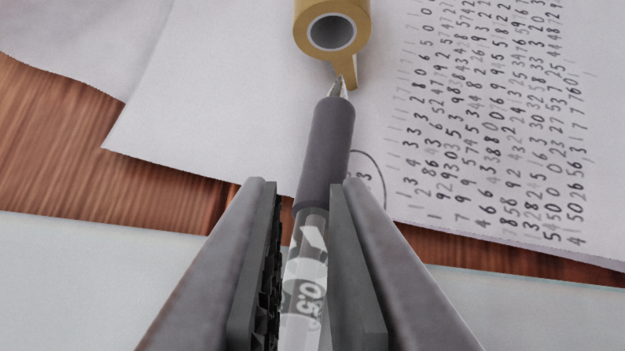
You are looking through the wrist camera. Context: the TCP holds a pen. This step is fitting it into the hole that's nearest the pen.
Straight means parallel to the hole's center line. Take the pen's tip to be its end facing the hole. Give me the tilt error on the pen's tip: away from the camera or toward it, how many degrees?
Away from the camera, 12°

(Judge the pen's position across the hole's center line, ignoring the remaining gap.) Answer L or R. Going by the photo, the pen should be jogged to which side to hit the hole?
L

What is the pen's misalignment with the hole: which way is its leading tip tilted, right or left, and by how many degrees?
Right, 7 degrees

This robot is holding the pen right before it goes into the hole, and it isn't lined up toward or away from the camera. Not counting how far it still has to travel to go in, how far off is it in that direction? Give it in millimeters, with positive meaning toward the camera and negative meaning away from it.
-6.9 mm

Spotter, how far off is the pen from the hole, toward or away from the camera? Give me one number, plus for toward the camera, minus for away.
-6.9 mm

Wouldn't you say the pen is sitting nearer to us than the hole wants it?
No
